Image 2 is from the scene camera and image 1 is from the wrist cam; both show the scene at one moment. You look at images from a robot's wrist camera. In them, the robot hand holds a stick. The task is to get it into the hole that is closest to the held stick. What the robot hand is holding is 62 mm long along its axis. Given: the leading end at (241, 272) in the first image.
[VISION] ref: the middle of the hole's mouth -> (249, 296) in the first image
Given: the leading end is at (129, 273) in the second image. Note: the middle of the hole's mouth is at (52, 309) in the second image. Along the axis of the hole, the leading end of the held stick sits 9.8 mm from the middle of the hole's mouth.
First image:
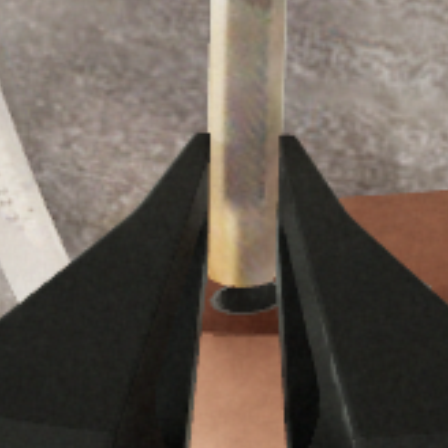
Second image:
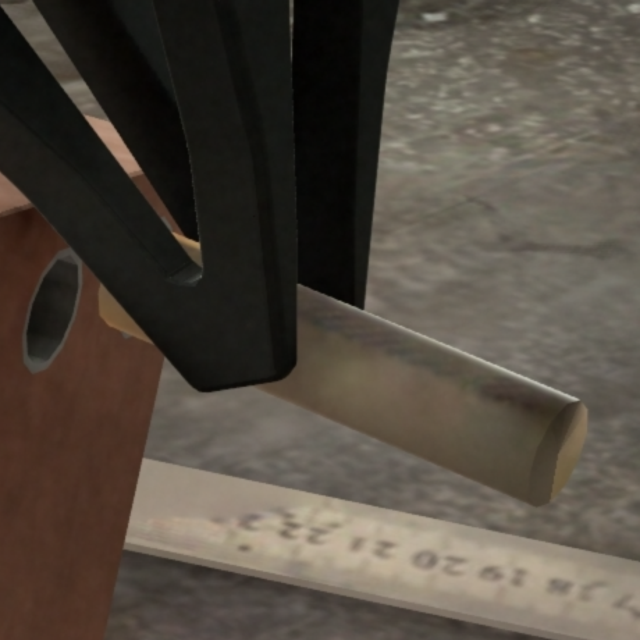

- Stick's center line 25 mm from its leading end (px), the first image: (243, 152)
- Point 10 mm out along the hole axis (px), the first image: (243, 255)
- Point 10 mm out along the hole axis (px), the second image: (123, 331)
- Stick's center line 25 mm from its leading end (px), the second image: (297, 343)
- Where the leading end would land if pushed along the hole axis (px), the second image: (59, 252)
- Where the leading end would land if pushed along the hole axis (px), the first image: (248, 314)
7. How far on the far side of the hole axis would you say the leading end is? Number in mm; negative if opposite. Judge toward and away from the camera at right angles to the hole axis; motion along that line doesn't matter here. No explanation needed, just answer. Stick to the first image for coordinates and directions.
-8.0
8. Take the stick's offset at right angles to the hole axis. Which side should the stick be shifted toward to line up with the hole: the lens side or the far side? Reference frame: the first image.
the far side
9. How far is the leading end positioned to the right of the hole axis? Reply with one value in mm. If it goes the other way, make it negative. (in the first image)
-0.9
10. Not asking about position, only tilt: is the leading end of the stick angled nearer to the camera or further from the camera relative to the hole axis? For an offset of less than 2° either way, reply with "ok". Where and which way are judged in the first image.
ok
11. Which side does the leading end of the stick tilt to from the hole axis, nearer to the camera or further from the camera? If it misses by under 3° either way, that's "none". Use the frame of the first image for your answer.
none
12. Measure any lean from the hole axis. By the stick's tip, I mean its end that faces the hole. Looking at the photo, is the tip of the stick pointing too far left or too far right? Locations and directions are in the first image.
It's pointing too far left.
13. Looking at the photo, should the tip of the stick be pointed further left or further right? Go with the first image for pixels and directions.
It should be pointed further right.
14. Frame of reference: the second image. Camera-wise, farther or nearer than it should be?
Nearer
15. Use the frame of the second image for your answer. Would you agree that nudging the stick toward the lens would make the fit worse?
Yes
